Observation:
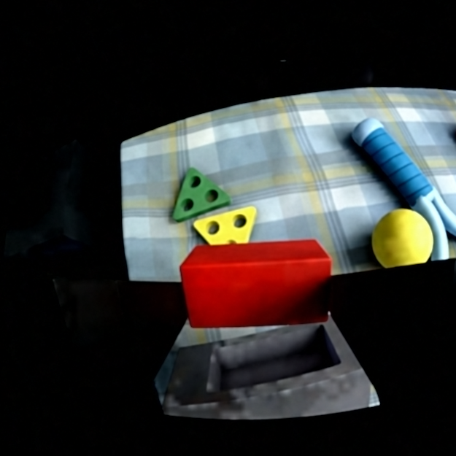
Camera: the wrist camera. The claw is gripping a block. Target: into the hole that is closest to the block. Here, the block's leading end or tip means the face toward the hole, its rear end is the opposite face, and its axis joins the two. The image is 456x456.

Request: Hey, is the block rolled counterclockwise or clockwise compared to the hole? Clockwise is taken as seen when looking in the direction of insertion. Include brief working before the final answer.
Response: Across its leading end, its midline runs from (196, 312) to (321, 306)
Matched to the hole, that would run from (195, 314) to (320, 304)
So it's rolled about 3° clockwise
Final answer: clockwise
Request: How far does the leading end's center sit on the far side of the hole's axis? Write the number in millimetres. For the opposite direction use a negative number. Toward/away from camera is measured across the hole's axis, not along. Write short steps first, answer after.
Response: Leading end at (258, 310), hole at (270, 357)
Gap along the axis ≈ 26.8 mm
Pushed straight in, it lands at (270, 352)
Its miss has a component of 5.0 px away from the camera
Scale that way ≈ 1.26 px/mm
Offset = 5.0 / 1.26 = 4.0 mm
Final answer: 4.0
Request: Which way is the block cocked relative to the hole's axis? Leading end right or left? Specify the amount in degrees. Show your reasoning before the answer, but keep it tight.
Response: Leading end at (258, 310)
20 mm back along its center line: (256, 271)
If it were straight, that would be at (248, 272)
The difference has a component of 8.3 px right
At about 2.3 px/mm, that's 8.3 / 2.3 = 3.6 mm
Its rear end leans asin(3.6 / 20) = 10° that way, so its leading end points left
Final answer: left, 10°
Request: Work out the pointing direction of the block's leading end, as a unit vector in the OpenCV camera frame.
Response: [0.06, 0.95, 0.29]
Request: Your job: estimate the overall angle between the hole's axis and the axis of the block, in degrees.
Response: 10°
